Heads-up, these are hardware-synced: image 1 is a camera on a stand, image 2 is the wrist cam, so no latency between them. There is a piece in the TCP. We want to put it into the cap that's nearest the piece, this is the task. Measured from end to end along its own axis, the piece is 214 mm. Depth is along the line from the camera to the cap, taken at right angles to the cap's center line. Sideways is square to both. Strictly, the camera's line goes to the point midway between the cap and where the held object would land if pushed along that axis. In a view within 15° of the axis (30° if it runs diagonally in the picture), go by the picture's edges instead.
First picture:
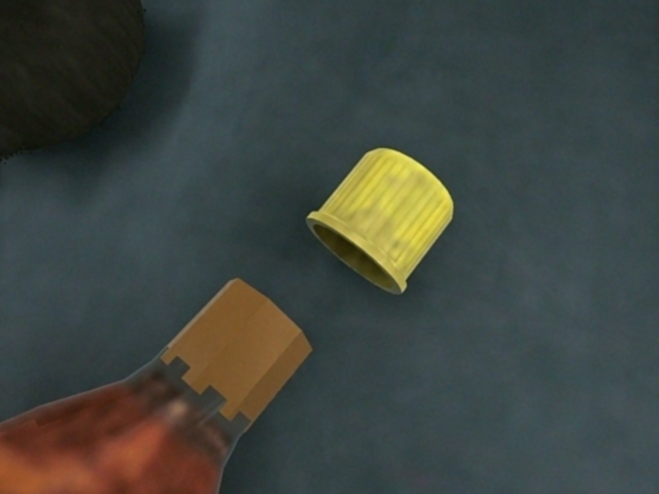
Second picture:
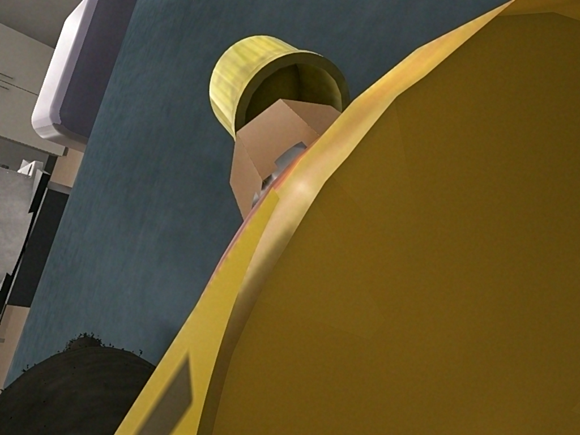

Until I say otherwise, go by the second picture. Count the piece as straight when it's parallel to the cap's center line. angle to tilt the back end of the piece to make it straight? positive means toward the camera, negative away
-12°
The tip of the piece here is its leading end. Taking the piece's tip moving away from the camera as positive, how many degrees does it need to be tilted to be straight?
-12°
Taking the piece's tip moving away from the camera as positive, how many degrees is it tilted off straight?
12°
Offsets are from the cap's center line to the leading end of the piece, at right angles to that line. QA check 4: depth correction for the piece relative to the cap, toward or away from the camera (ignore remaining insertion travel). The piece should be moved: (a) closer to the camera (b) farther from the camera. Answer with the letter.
b
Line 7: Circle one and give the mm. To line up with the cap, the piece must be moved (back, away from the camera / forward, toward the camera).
Back, away from the camera, 10.5 mm
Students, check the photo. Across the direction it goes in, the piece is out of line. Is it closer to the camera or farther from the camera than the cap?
Closer
